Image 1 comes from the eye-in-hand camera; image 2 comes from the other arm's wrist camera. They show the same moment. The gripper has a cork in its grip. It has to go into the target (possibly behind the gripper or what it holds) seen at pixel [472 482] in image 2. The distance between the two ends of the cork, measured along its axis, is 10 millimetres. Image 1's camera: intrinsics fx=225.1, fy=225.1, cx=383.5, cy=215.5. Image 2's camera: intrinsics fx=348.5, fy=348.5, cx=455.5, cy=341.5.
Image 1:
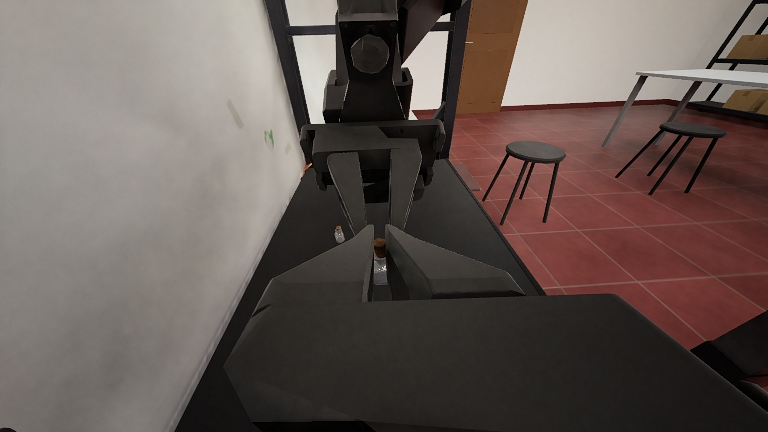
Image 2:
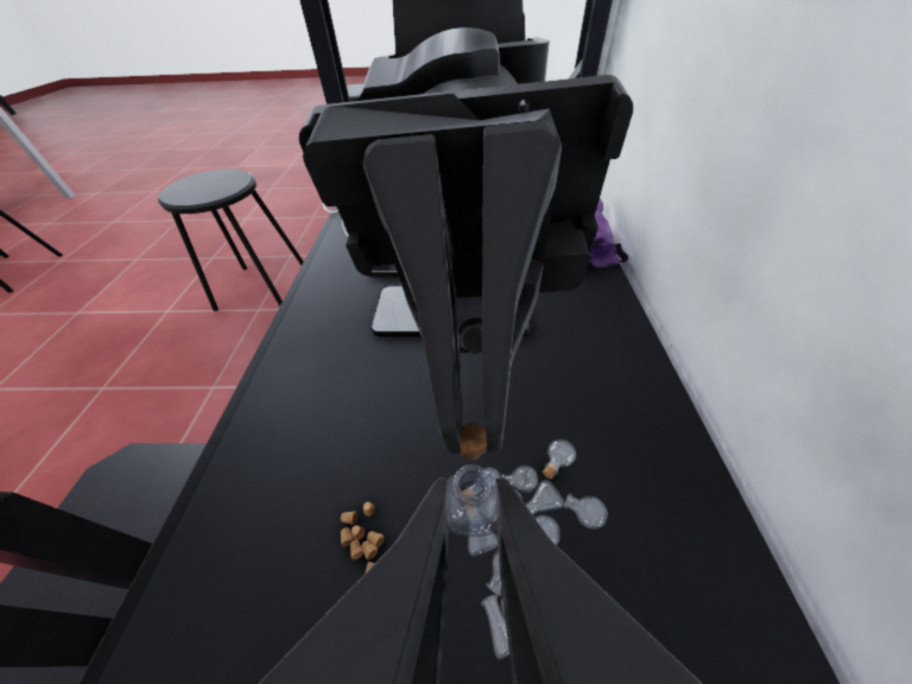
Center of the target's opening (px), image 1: [380, 252]
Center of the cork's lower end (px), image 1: [381, 255]
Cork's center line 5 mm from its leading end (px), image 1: [380, 249]
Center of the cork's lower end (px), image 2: [469, 451]
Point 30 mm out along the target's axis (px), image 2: [472, 423]
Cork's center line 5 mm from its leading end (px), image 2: [471, 444]
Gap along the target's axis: 4.0 mm
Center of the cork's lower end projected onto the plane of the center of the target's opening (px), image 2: [469, 458]
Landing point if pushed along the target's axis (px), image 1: [381, 260]
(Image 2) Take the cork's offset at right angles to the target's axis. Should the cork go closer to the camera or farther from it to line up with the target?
Closer
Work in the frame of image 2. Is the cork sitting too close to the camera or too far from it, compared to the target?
Too far
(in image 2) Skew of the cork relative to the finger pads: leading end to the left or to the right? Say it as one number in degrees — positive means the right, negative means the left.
-10.2
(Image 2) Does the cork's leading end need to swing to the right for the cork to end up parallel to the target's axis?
Yes
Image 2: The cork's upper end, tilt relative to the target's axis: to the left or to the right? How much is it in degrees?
6.9 degrees right
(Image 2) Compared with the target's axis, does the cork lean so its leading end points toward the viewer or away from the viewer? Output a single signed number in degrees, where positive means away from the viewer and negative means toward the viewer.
4.5
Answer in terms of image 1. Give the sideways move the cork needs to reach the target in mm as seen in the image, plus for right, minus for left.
-0.7 mm
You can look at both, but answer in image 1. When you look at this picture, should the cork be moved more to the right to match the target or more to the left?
left
